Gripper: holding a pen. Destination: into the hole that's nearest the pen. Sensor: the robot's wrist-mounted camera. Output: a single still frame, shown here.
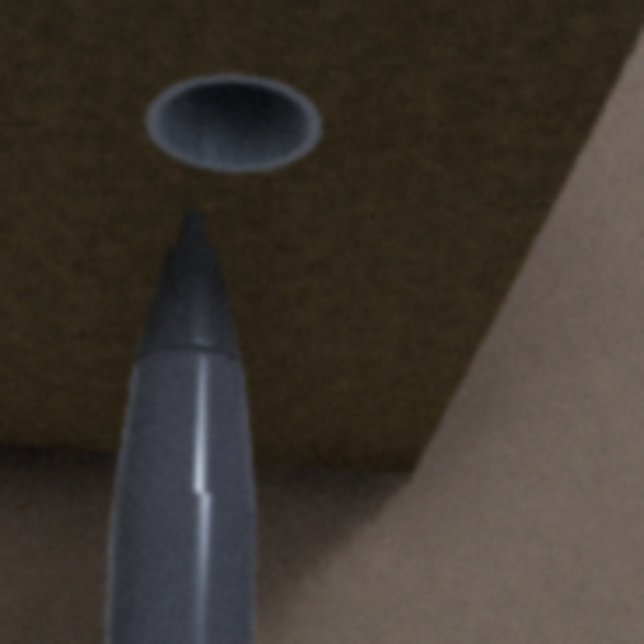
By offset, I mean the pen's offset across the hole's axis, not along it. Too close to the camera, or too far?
Too far.

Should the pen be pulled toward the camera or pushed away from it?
pulled

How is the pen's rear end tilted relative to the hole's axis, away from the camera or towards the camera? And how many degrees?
3° away

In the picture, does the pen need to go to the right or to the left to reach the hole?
It needs to go to the right.

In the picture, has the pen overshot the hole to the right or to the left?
It has overshot to the left.

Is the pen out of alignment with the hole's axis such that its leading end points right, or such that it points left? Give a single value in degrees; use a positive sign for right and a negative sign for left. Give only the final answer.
-1

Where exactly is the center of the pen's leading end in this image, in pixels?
(193, 207)

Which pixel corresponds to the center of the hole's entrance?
(233, 125)

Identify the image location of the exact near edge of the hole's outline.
(236, 81)

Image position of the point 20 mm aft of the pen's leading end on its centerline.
(185, 484)

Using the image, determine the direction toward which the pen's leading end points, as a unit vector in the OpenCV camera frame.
[0.03, -0.91, 0.42]

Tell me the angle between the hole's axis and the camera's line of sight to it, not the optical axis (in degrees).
57

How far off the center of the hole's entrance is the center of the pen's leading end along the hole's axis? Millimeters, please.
4 mm

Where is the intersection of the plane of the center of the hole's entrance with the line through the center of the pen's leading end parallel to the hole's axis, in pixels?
(196, 155)

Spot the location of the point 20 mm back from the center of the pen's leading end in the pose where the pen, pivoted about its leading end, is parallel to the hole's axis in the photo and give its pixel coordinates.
(178, 479)
